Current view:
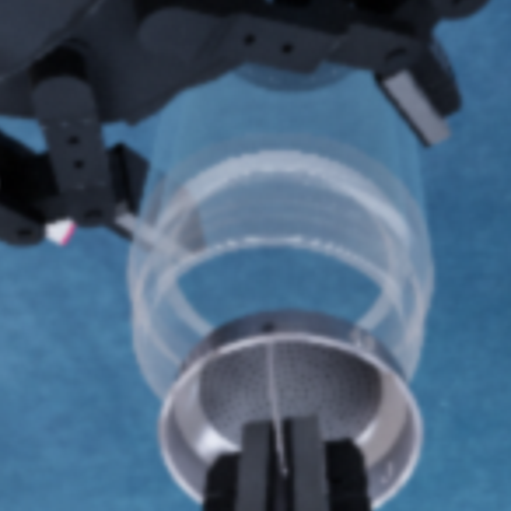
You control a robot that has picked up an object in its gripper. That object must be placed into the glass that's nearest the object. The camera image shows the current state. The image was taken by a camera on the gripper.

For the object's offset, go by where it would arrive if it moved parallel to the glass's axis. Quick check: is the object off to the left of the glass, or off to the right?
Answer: It's off to the right.
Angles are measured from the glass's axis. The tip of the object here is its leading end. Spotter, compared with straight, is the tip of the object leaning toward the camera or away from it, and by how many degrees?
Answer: Away from the camera, 6°
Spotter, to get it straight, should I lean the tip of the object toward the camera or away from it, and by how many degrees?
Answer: Toward the camera, 6°
